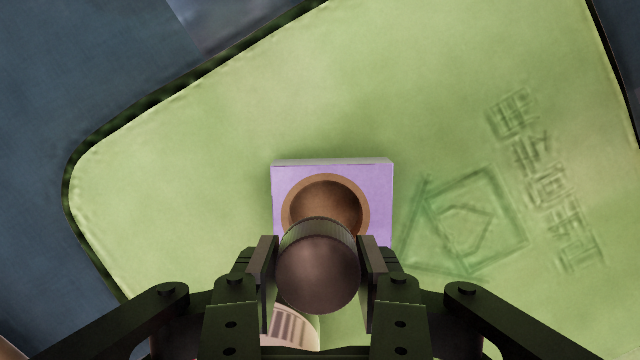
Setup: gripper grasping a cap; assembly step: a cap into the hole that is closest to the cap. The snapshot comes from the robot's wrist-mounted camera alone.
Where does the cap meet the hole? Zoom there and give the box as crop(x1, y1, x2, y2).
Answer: crop(240, 140, 410, 310)
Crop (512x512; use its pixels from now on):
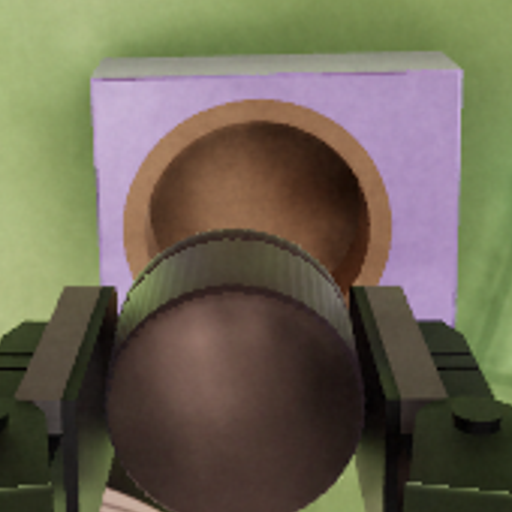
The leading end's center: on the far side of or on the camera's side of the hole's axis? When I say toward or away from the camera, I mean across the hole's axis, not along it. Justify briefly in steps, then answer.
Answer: Leading end at (234, 337), hole at (257, 231)
Gap along the axis ≈ 33.6 mm
Pushed straight in, it lands at (231, 255)
Its miss has a component of 21.9 px away from the camera
Scale that way ≈ 5.63 px/mm
Offset = 21.9 / 5.63 = 3.9 mm
So: far side
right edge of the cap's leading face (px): (351, 329)
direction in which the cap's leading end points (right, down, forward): [0.00, -0.22, 0.98]
